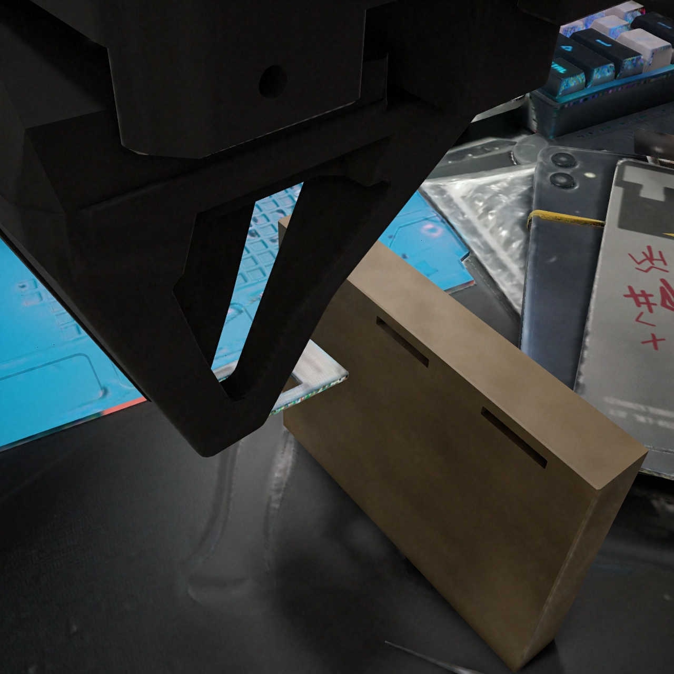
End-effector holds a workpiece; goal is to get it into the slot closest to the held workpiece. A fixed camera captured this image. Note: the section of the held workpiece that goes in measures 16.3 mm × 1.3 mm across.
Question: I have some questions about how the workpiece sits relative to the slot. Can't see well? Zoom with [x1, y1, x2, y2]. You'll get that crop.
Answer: [270, 240, 490, 460]
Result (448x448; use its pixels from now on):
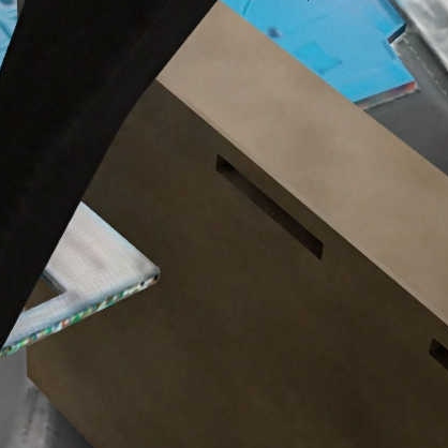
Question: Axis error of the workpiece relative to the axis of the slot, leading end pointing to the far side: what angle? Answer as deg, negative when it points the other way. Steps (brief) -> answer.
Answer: If it were straight, the workpiece would be seen about 64° from end-on
It's seen about 56° from end-on
Its back end leans 64 - 56 = 8° to the near side, so its leading end points to the far side
Answer: +8
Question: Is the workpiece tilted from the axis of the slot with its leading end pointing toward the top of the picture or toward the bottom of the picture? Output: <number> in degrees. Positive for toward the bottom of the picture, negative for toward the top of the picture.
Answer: +5
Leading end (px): [115, 232]
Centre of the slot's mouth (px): [268, 205]
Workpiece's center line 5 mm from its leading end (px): [79, 248]
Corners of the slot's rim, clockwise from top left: [217, 152], [323, 243], [321, 260], [215, 169]
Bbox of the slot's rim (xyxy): [215, 152, 323, 260]
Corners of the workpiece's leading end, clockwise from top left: [71, 187], [163, 270], [161, 280], [70, 197]
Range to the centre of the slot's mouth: 18.0 cm
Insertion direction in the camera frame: [0.78, -0.42, 0.46]
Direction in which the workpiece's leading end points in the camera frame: [0.76, -0.31, 0.57]
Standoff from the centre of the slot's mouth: 16.5 mm
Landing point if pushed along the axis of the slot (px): [231, 169]
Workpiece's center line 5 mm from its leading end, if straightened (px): [78, 253]
